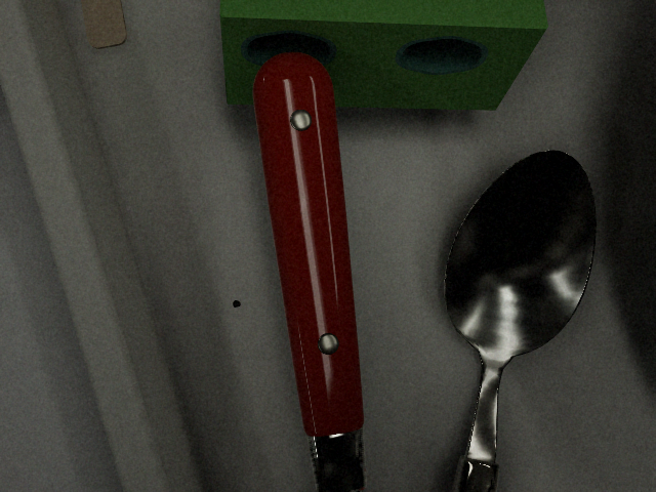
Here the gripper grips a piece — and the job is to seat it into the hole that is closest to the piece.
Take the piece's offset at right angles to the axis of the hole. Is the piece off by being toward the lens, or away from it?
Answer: Toward the lens, 3.9 mm.
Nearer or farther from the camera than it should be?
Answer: nearer
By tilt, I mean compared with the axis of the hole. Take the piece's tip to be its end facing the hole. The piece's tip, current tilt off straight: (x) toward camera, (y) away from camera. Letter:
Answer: x
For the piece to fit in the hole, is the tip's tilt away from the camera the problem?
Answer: No
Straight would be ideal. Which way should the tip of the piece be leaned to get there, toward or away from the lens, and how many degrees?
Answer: Away from the lens, 20°
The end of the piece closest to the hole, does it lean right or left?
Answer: It leans left.
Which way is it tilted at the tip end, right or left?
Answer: left
